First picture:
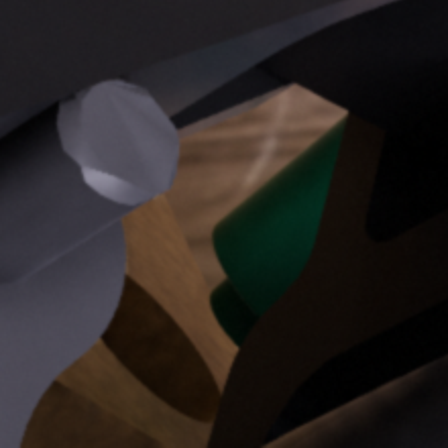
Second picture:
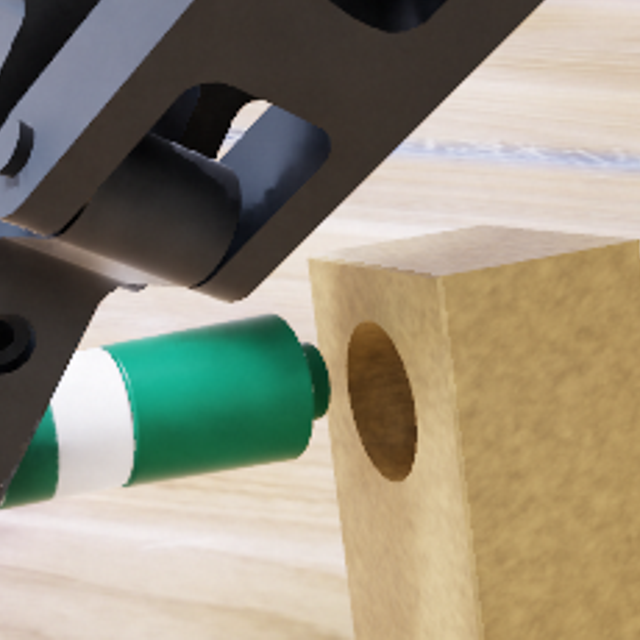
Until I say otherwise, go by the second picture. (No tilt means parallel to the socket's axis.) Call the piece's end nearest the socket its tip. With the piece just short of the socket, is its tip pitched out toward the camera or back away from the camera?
Back away from the camera
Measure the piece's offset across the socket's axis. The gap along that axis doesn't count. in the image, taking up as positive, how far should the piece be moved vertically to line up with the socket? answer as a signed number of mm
-4.4 mm
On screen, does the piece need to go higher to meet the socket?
No
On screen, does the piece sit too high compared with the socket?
Yes
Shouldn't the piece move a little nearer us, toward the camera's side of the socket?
Yes
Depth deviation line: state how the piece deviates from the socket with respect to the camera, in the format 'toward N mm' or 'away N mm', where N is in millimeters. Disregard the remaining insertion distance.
away 3.8 mm
